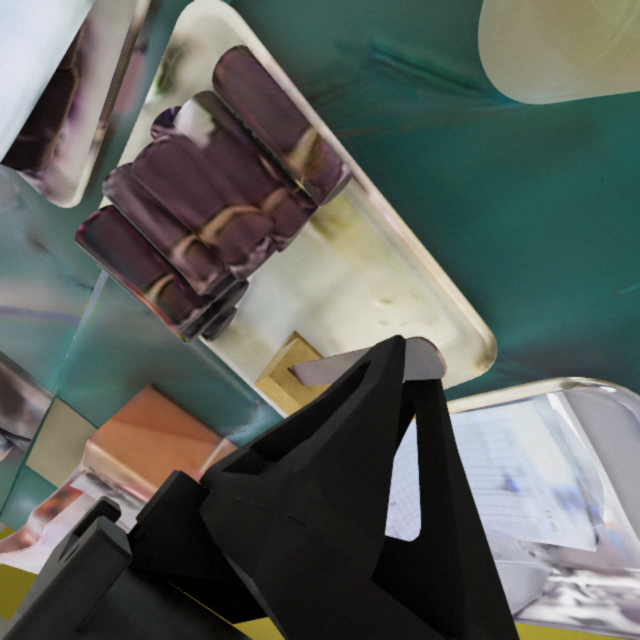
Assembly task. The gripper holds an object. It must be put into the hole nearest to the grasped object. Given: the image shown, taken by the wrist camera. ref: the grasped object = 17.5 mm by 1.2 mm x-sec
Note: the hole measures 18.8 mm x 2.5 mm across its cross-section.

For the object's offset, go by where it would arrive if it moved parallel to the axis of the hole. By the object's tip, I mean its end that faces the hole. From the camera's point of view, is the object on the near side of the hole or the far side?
The near side.
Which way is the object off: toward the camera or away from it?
Toward the camera, 5.1 mm.
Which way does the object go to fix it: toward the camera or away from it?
Away from the camera, 5.1 mm.
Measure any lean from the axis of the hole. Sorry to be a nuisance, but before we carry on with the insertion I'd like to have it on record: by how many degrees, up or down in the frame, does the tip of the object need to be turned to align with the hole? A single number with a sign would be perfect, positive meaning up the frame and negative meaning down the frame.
-5.8°
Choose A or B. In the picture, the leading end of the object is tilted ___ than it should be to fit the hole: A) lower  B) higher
B
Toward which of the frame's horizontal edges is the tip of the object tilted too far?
Toward the top edge
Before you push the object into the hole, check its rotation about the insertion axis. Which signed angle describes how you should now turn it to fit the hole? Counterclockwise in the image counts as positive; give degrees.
+16.6°
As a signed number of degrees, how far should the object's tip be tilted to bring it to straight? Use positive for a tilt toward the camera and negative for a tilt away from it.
+10.4°
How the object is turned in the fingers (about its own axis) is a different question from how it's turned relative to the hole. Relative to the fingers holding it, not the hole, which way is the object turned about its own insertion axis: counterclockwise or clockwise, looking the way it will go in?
Clockwise
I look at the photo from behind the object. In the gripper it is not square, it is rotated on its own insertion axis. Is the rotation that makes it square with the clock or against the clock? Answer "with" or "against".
against
